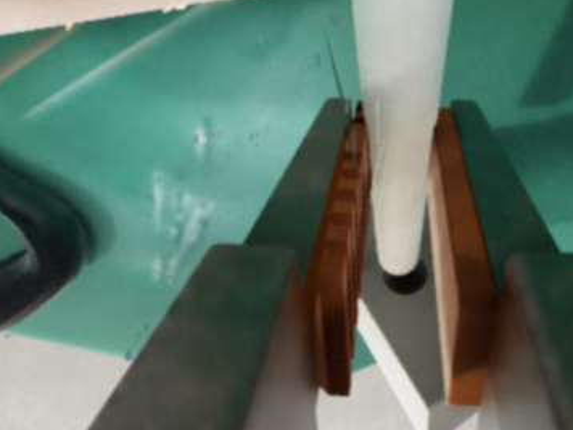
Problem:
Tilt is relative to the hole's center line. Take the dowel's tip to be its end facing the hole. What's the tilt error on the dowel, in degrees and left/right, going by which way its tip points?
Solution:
2° left

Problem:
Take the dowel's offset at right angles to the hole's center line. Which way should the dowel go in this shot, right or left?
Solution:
It should go right.

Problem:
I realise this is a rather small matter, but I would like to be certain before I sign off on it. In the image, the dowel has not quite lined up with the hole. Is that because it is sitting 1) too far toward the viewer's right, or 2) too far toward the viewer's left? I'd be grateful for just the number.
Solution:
2

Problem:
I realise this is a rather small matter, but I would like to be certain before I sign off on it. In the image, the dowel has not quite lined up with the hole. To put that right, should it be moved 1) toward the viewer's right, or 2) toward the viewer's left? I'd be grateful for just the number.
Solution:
1

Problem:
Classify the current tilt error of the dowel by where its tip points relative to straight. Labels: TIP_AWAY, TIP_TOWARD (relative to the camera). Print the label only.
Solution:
TIP_AWAY
